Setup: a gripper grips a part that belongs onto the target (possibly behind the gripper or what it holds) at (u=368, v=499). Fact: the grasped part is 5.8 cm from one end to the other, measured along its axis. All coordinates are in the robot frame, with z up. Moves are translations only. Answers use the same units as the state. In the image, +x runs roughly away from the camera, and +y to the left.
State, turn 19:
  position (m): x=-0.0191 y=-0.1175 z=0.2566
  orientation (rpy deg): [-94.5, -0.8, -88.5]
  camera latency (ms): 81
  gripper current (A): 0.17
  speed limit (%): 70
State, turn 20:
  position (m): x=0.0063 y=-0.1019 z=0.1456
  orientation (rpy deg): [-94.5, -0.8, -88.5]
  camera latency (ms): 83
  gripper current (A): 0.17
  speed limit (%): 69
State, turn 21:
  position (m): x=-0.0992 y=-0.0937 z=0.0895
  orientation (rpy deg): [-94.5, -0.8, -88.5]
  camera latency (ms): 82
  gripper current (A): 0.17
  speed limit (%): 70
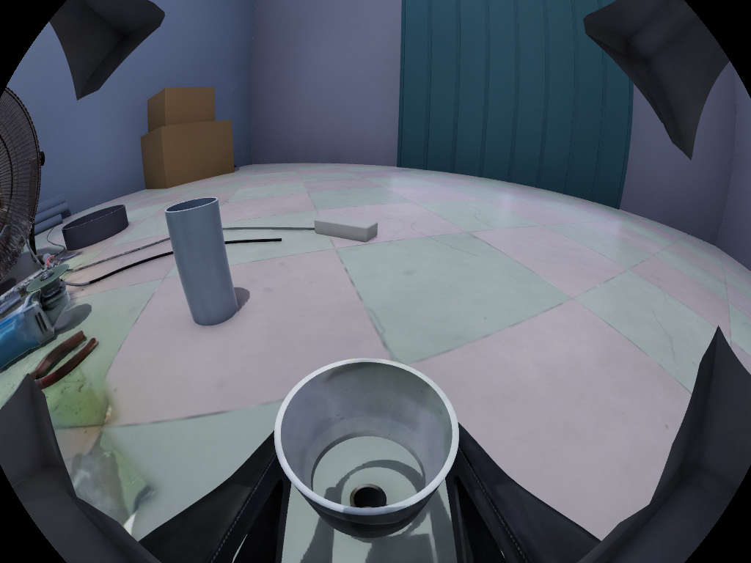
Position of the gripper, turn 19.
x=-0.0191 y=-0.1175 z=0.2566
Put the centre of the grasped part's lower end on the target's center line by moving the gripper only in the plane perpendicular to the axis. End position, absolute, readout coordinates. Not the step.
x=-0.1021 y=-0.0938 z=0.0895
